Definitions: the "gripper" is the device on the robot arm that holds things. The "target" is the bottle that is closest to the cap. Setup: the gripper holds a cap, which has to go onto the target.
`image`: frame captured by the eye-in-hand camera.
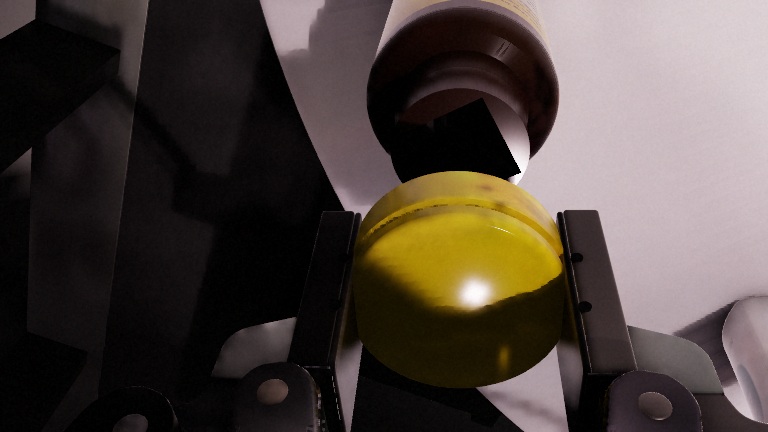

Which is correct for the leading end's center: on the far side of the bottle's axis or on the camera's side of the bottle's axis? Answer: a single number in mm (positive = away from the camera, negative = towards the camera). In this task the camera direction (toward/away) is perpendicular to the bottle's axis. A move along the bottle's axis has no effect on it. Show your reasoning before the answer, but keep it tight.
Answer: Leading end at x=456, y=263, bottle at x=459, y=152
Gap along the axis ≈ 34.0 mm
Pushed straight on, it lands at x=460, y=171
Its miss has a component of 19.5 px away from the camera
Scale that way ≈ 3.79 px/mm
Offset = 19.5 / 3.79 = 5.1 mm
=> 5.1
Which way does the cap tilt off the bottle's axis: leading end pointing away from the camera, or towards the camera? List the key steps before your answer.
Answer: If it were straight, the cap would be seen about 38° from end-on
It's seen about 36° from end-on
Its back end leans 38 - 36 = 2° towards the camera, so its leading end points away from the camera
=> away
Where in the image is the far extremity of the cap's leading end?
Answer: x=454, y=341
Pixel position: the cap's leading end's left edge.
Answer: x=353, y=259
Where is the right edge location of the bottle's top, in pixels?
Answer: x=530, y=154
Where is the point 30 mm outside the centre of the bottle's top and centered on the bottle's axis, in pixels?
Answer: x=456, y=229
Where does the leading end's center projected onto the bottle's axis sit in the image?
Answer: x=455, y=241
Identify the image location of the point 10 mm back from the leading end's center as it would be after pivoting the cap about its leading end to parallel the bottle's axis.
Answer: x=455, y=297
